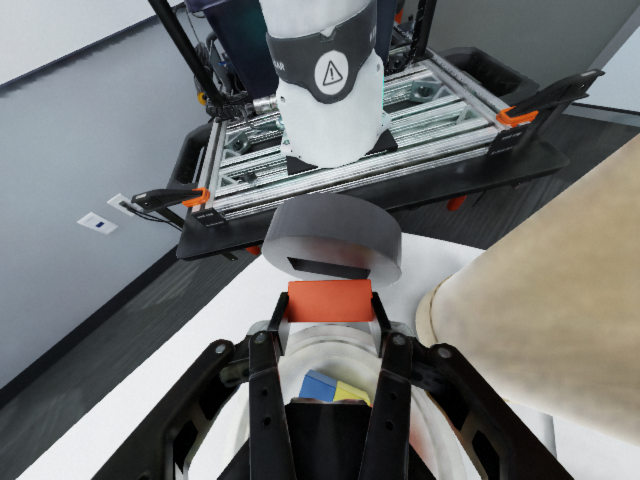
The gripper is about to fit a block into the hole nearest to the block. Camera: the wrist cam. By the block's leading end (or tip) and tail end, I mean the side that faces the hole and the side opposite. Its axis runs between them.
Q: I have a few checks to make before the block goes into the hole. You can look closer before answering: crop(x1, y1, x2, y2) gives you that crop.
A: crop(230, 170, 420, 360)
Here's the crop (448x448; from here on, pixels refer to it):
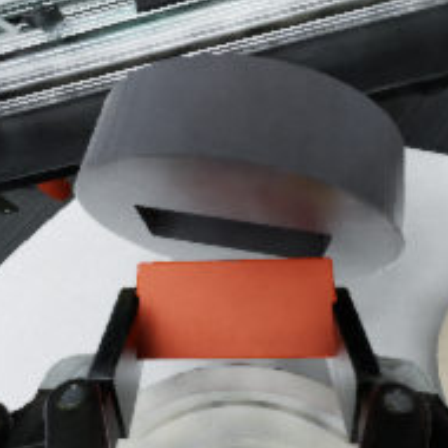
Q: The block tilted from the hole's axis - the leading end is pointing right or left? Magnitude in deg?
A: Left, 12°
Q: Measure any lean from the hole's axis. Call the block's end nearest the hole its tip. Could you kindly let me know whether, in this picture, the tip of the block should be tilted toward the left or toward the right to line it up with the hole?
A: The tip should be tilted toward the right.
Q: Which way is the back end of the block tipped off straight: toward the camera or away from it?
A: The back end is tipped away from the camera.
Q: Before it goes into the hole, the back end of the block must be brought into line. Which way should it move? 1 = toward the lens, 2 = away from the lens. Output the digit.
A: 1
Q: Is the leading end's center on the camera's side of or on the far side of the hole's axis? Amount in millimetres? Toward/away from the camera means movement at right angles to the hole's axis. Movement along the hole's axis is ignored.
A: Can't tell exactly from this view: somewhere between 3.0 mm to the camera's side and 8.0 mm to the far side. I'd look again from closer, or from another side.
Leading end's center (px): [234, 264]
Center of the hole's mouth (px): [231, 235]
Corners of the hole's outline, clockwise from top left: [133, 204], [333, 235], [320, 263], [152, 235]
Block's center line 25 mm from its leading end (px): [237, 346]
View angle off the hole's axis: 72°
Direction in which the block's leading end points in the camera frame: [-0.02, -0.94, 0.33]
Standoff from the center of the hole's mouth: 9.1 mm
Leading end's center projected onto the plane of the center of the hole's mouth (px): [238, 238]
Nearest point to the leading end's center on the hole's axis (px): [227, 261]
